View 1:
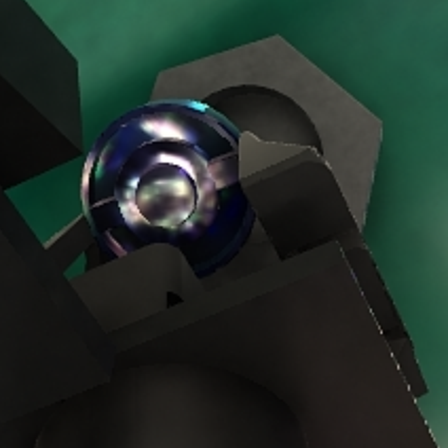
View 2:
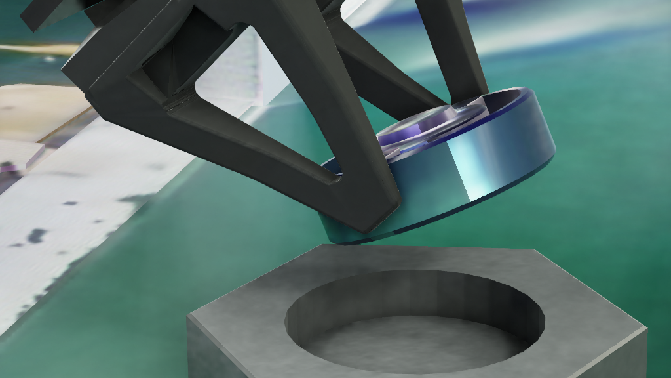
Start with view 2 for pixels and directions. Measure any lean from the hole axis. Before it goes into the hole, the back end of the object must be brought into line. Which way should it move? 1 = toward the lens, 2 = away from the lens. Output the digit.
1

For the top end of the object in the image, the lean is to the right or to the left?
left

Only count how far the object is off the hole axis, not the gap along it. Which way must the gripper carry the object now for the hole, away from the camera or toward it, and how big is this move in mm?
Toward the camera, 23.9 mm.

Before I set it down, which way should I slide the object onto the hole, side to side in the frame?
Left

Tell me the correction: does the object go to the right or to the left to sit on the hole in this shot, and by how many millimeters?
To the left, 7.7 millimeters

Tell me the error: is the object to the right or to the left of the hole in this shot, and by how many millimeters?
To the right, 7.7 millimeters
